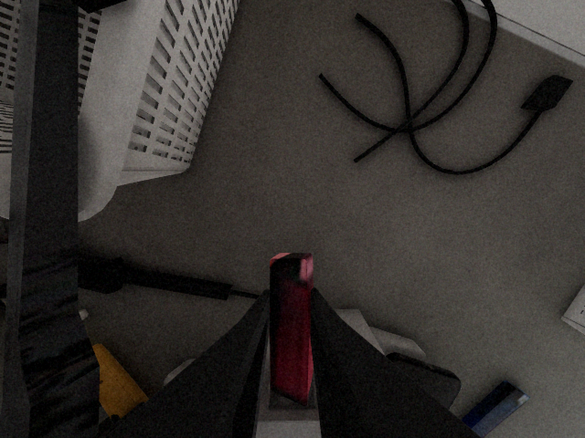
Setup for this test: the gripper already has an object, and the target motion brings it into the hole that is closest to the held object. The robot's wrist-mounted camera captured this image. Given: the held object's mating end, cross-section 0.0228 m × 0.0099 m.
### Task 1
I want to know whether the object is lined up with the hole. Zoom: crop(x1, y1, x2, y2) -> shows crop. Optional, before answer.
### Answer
crop(210, 208, 440, 438)
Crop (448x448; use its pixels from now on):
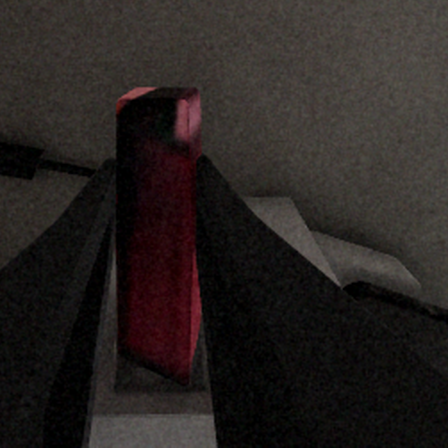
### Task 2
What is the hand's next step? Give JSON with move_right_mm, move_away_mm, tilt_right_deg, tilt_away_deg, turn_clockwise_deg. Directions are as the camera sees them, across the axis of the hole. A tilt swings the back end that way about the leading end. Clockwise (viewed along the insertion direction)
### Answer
{"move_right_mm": 0.1, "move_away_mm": 2.0, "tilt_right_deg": 0, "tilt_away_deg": 0, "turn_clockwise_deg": -24}
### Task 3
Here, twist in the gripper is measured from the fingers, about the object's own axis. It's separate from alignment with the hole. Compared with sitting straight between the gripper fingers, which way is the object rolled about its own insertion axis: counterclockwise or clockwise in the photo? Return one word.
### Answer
clockwise
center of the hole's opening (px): [159, 363]
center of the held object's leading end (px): [158, 357]
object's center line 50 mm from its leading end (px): [156, 201]
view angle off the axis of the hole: 39 deg
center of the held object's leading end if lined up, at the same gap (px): [158, 350]
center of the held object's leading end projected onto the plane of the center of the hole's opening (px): [158, 370]
